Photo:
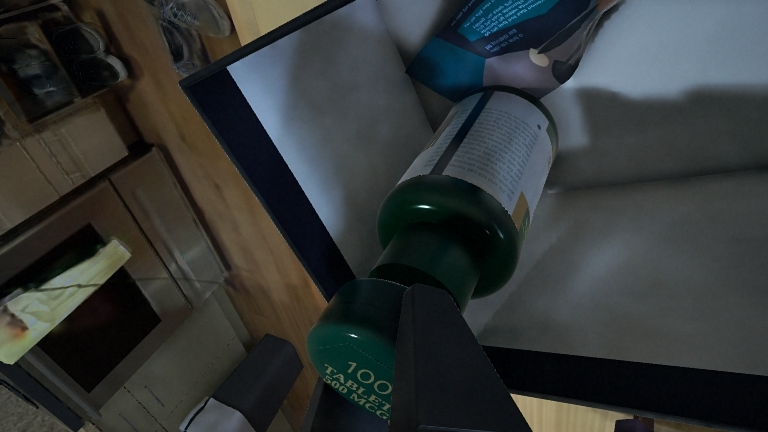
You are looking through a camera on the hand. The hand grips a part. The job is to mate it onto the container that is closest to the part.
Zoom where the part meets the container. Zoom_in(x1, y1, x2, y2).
zoom_in(270, 202, 500, 432)
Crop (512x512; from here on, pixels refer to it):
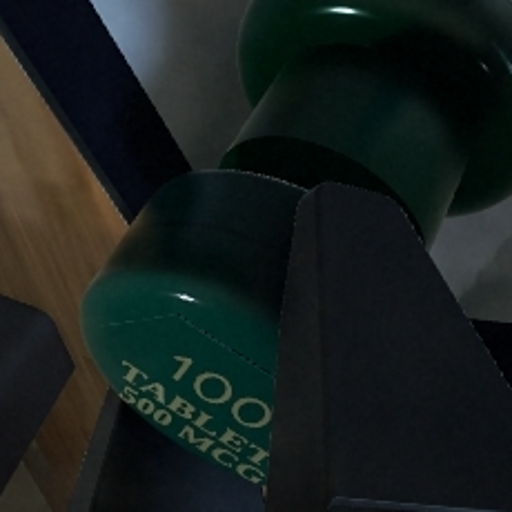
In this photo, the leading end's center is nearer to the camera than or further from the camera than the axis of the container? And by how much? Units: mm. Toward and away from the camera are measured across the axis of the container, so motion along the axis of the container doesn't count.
nearer, 3.7 mm
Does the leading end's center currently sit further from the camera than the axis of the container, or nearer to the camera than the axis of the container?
nearer
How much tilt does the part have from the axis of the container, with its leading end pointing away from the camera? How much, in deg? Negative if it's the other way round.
1
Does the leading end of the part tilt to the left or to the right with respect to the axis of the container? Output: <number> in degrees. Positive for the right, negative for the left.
-1
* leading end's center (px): (284, 279)
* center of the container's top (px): (317, 219)
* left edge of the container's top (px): (218, 163)
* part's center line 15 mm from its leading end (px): (233, 380)
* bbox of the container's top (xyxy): [217, 136, 426, 295]
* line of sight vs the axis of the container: 56°
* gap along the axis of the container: 12.7 mm
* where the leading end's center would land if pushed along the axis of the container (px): (324, 205)
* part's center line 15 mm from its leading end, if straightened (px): (230, 379)
